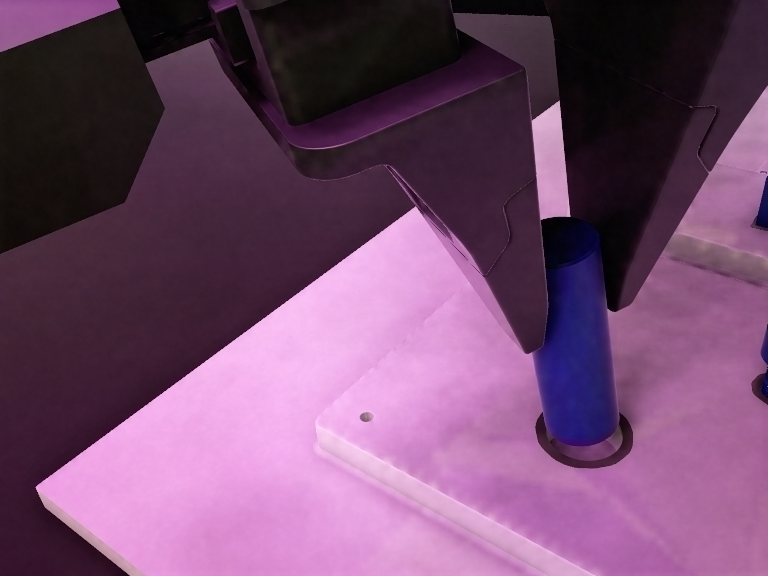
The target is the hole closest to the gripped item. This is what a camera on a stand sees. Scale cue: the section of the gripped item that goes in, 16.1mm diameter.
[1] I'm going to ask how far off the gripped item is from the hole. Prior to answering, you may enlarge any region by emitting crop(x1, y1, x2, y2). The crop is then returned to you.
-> crop(398, 190, 768, 560)
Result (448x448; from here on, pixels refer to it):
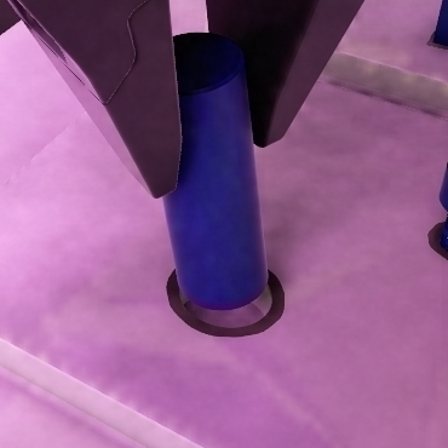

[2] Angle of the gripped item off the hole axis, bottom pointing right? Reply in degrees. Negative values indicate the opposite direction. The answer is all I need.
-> 9.0

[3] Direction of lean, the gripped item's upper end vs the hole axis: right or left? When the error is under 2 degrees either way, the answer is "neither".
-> left

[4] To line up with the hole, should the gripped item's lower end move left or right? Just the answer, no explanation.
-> right

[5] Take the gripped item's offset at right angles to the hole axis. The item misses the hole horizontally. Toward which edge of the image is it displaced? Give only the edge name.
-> left

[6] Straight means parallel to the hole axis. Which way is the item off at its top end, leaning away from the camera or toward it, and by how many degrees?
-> Toward the camera, 4.5°

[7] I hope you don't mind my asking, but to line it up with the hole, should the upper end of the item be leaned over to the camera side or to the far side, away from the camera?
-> Far side

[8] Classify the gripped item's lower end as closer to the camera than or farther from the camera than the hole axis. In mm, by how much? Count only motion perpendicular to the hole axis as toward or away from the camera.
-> 3 mm closer
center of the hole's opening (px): [225, 293]
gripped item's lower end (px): [222, 278]
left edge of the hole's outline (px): [179, 287]
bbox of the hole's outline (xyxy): [179, 261, 272, 327]
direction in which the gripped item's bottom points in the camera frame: [0.24, 0.77, 0.59]
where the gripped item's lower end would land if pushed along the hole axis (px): [220, 305]
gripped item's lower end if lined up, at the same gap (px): [227, 266]
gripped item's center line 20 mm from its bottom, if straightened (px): [230, 194]
